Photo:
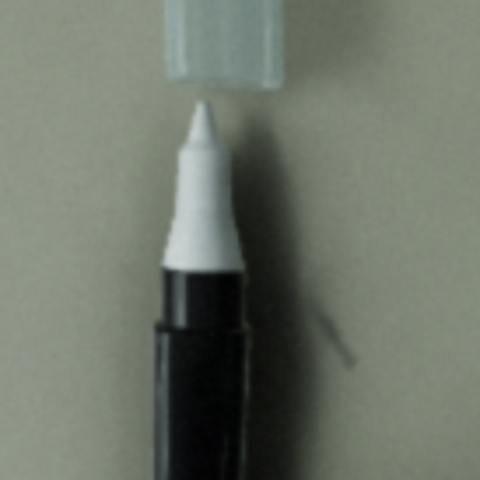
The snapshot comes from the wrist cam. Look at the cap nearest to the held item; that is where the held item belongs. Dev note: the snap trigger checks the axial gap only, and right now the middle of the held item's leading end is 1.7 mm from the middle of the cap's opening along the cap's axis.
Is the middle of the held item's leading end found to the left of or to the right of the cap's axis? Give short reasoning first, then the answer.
Leading end at x=204, y=100, cap at x=226, y=82
Gap along the axis ≈ 1.7 mm
Pushed straight in, it lands at x=203, y=83
Its miss has a component of 22.6 px left
Scale that way ≈ 10.68 px/mm
Offset = 22.6 / 10.68 = 2.1 mm
Final answer: left
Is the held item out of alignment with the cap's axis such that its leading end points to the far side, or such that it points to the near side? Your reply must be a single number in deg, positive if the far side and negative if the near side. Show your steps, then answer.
Leading end at x=204, y=100
30 mm back along its center line: x=201, y=384
If it were straight, that would be at x=202, y=384
The difference has a component of 0.1 px to the near side
At about 2.38 px/mm, that's 0.1 / 2.38 = 0.0 mm
Its rear end leans asin(0.0 / 30) = 0° that way
Final answer: 0
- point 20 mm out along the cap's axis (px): x=225, y=279
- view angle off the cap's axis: 83°
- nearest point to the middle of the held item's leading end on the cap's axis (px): x=226, y=99
